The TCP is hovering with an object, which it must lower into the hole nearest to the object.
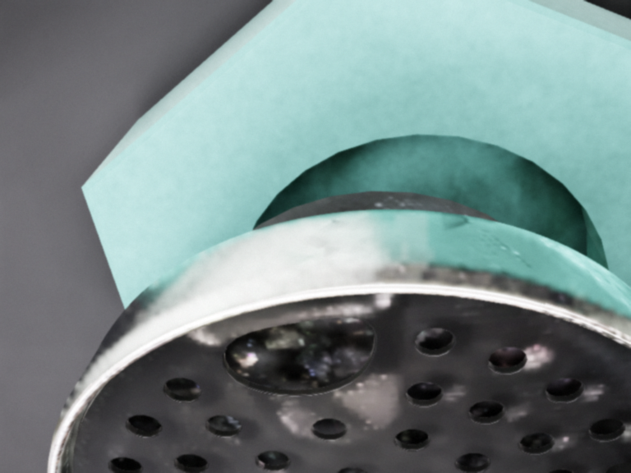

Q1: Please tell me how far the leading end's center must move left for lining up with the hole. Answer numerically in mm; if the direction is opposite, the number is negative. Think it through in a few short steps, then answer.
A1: Leading end at [378, 336], hole at [419, 305]
Gap along the axis ≈ 8.4 mm
Pushed straight in, it lands at [377, 309]
Its miss has a component of 41.3 px left
Scale that way ≈ 5.48 px/mm
Offset = 41.3 / 5.48 = 7.5 mm
Answer: -7.5

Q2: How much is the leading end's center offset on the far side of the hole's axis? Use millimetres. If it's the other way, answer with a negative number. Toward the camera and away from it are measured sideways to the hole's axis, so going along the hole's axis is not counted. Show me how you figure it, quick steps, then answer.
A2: Leading end at [378, 336], hole at [419, 305]
Gap along the axis ≈ 8.4 mm
Pushed straight in, it lands at [377, 309]
Its miss has a component of 1.5 px farther from the camera
Scale that way ≈ 4.54 px/mm
Offset = 1.5 / 4.54 = 0.3 mm
Answer: 0.3

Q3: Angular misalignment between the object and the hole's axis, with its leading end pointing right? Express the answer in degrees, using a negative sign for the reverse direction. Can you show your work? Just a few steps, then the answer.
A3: Leading end at [378, 336]
20 mm back along its center line: [380, 429]
If it were straight, that would be at [378, 414]
The difference has a component of 0.4 px right
At about 6.61 px/mm, that's 0.4 / 6.61 = 0.1 mm
Its back end leans asin(0.1 / 20) = 0° that way
Answer: 0

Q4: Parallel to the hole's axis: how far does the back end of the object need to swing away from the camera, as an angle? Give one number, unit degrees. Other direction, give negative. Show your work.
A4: Leading end at [378, 336]
20 mm back along its center line: [380, 429]
If it were straight, that would be at [378, 414]
The difference has a component of 16.1 px farther from the camera
At about 5.03 px/mm, that's 16.1 / 5.03 = 3.2 mm
Its back end leans asin(3.2 / 20) = 9° that way, so its leading end points closer to the camera
Answer: -9
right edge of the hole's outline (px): [609, 298]
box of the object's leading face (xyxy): [201, 189, 561, 444]
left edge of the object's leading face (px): [203, 342]
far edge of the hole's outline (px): [424, 443]
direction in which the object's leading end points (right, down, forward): [0.05, -0.61, 0.79]
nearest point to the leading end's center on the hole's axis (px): [421, 332]
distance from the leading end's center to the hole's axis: 7.5 mm
